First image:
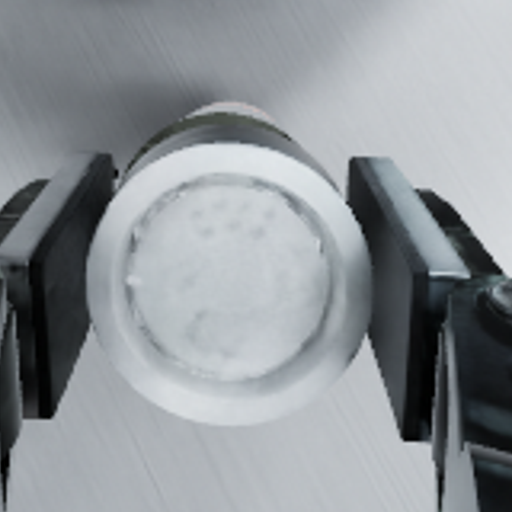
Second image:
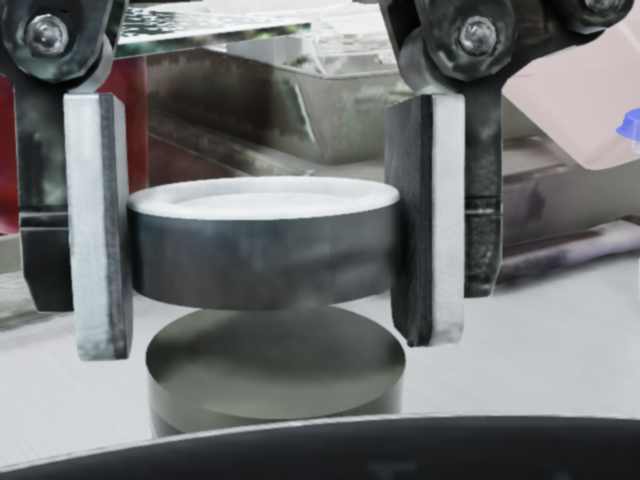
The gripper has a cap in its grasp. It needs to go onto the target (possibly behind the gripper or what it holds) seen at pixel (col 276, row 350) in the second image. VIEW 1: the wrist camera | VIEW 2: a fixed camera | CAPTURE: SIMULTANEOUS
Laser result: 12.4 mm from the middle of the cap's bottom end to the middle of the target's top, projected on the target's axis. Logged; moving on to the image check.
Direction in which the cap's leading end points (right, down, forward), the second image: [0.02, 0.98, 0.19]

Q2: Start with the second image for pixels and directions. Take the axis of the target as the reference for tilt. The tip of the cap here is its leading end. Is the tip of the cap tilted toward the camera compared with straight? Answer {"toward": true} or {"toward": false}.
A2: {"toward": true}

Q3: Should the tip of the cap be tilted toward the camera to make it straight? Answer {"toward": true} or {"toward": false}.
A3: {"toward": false}
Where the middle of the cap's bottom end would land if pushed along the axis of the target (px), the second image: (265, 348)
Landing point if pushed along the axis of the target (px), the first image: (230, 228)

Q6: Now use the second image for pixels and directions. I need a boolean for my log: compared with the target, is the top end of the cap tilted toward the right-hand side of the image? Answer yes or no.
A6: no

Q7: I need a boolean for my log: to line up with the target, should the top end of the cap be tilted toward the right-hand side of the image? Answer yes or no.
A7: yes
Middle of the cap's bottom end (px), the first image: (228, 247)
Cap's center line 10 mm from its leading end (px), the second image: (265, 211)
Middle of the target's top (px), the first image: (221, 223)
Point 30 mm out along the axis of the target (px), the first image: (211, 277)
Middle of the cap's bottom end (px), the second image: (267, 275)
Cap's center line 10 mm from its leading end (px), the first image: (227, 278)

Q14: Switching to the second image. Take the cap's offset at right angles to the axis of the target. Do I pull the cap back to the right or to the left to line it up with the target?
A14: right

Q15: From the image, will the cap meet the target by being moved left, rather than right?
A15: No

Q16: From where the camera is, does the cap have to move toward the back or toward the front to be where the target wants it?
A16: front

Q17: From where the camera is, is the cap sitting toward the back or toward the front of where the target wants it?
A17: back
